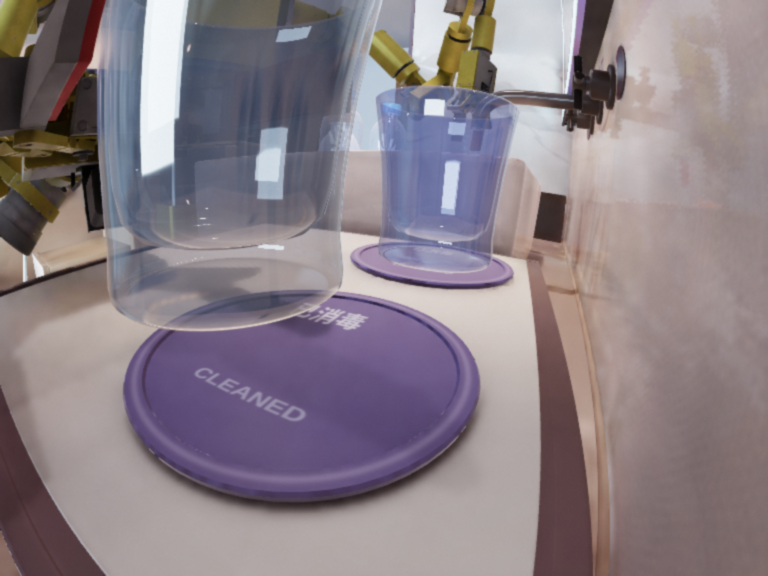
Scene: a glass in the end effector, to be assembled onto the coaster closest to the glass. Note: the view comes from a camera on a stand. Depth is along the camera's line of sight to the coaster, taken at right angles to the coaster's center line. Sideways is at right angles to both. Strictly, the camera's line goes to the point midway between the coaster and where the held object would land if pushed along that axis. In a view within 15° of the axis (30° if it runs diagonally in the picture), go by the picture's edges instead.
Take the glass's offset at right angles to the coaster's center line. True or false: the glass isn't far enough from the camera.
False
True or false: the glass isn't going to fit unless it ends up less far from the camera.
True
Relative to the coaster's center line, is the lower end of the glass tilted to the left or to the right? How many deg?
0°
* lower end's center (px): (226, 283)
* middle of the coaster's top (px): (299, 350)
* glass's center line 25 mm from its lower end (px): (223, 187)
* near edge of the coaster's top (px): (347, 494)
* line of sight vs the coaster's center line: 61°
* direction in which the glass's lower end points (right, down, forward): [-0.07, 0.95, 0.32]
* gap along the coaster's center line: 15 mm
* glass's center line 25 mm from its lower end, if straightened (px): (222, 187)
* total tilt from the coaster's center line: 0°
